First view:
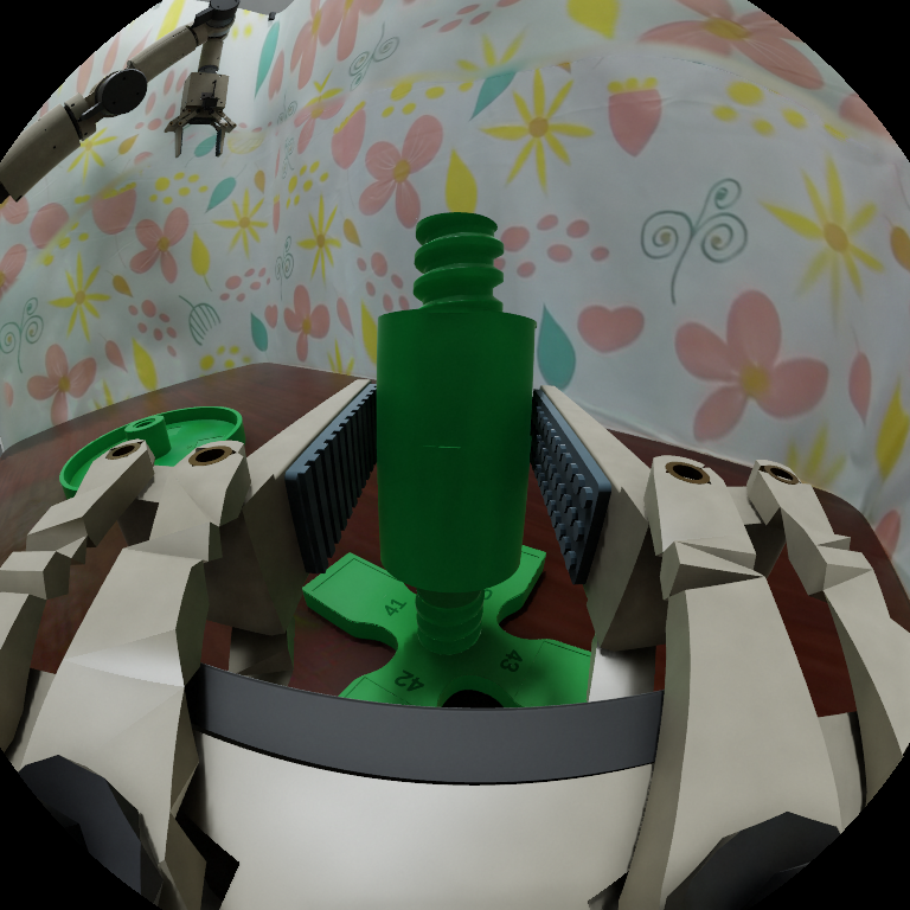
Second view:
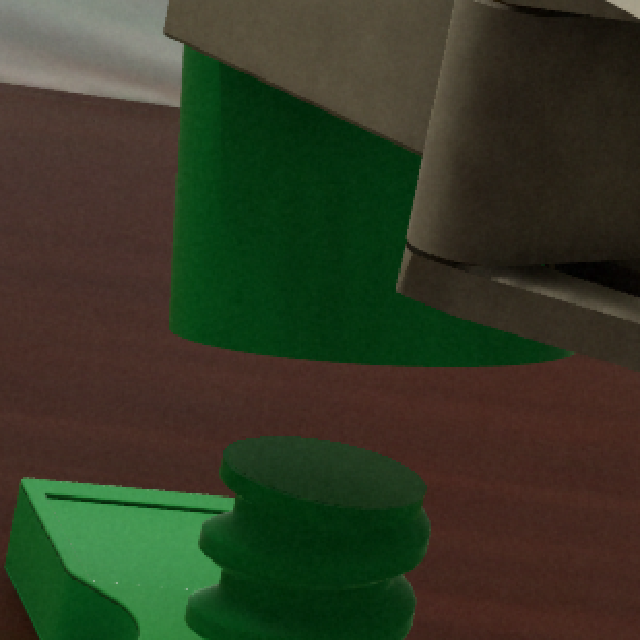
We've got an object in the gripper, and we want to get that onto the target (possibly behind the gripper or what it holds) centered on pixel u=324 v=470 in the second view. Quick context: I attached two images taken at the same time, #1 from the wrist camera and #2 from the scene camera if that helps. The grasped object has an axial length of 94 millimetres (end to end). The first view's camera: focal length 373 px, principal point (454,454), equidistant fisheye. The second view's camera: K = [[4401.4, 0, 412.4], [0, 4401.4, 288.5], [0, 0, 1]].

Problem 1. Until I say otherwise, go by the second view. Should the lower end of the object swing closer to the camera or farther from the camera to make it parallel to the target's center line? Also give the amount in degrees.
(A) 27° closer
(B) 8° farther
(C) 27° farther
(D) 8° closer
B
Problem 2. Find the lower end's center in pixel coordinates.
(373,337)
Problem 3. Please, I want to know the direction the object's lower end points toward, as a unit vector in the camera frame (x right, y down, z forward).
[-0.06, 0.99, 0.12]
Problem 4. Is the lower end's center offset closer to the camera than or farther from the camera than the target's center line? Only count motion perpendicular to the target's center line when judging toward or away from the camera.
Closer
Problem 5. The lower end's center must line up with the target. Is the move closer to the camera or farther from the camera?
Farther
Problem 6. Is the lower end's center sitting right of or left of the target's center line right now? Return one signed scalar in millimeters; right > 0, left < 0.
2.2
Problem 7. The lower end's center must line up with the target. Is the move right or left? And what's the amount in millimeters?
Left, 2.2 mm
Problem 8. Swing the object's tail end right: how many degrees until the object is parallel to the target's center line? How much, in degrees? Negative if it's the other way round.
8
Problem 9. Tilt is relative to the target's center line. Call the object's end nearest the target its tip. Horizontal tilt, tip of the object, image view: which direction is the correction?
Left
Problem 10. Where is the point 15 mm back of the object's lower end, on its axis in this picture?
(381,192)
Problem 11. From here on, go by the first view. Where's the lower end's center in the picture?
(450,554)
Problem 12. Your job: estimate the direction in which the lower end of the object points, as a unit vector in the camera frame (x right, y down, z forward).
[-0.03, 0.97, 0.22]
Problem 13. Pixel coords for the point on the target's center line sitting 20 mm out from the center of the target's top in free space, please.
(449,537)
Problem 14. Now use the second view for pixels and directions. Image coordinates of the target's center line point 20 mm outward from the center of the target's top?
(360,288)
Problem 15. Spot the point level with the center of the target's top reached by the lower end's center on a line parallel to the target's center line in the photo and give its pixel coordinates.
(344,478)
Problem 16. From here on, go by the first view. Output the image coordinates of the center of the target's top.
(448,584)
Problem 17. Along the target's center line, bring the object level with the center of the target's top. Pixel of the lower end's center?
(450,589)
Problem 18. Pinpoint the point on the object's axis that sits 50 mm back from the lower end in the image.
(455,384)
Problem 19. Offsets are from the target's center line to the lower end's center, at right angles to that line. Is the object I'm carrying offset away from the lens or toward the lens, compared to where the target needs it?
It's offset toward the lens.
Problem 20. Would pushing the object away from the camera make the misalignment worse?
No
